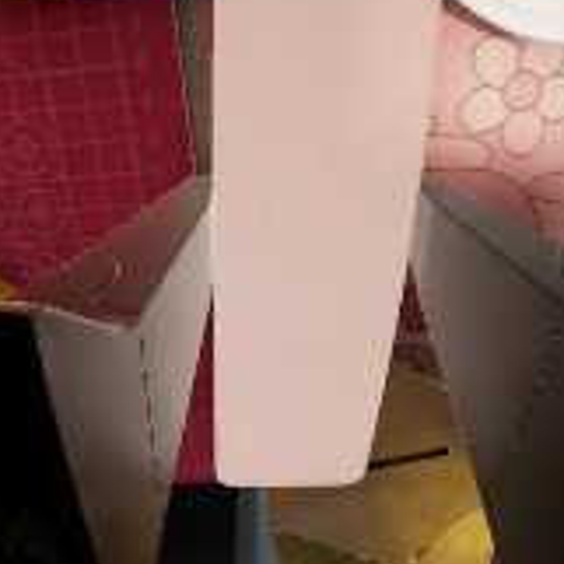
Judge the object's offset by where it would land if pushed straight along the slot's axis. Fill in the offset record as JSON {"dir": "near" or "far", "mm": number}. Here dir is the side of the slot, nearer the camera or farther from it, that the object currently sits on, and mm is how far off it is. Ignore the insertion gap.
{"dir": "near", "mm": 4}
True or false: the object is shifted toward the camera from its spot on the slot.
True
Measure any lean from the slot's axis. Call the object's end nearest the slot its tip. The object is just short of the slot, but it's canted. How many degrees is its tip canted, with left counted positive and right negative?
+11°
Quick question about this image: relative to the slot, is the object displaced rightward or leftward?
It's displaced leftward.
